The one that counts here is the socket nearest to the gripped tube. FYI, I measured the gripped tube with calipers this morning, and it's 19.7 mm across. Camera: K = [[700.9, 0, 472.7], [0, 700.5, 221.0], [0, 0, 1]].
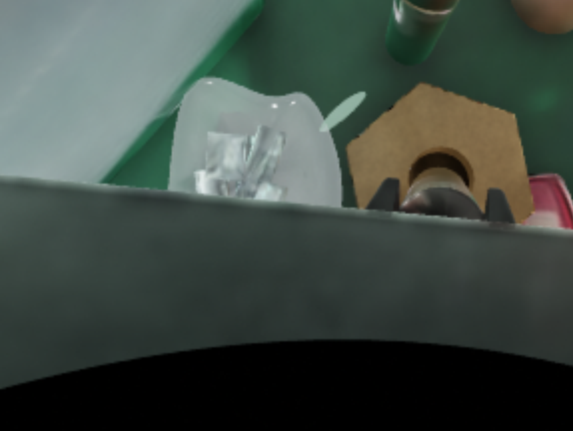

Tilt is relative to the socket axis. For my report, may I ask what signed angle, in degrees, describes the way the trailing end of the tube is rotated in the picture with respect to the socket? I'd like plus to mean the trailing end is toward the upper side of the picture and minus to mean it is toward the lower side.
-8.1°
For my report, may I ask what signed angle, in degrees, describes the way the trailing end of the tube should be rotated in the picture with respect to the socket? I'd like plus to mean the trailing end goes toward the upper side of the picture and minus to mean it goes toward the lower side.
+8.1°
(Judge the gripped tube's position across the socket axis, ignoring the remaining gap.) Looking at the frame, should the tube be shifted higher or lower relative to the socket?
Higher
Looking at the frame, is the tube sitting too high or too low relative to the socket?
Too low
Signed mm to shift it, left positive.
-2 mm
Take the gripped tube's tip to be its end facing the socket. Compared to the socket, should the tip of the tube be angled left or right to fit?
Left.
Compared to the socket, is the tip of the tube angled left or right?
Right.
